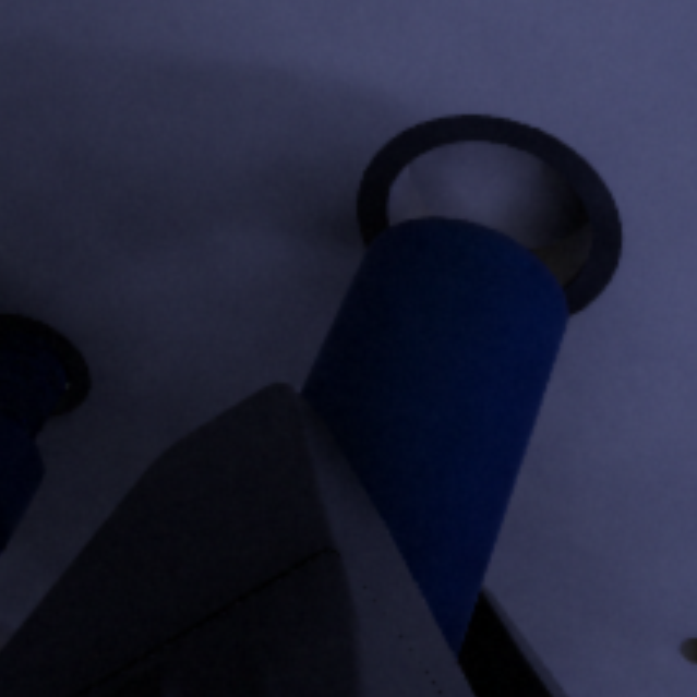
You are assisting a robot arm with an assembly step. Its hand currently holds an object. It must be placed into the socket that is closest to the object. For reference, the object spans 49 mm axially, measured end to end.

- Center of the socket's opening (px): (487, 227)
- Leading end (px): (465, 290)
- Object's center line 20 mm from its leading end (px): (380, 506)
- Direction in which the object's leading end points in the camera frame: [0.26, -0.64, 0.72]
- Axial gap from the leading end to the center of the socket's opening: 11.8 mm
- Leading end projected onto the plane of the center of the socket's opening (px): (494, 197)
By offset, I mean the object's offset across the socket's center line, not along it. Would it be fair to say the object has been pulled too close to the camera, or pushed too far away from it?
pulled
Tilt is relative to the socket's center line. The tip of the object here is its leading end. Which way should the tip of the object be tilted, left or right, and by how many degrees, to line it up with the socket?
Left, 4 degrees
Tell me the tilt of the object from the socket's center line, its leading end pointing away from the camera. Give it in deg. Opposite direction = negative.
-8
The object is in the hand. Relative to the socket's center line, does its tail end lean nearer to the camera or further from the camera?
Further
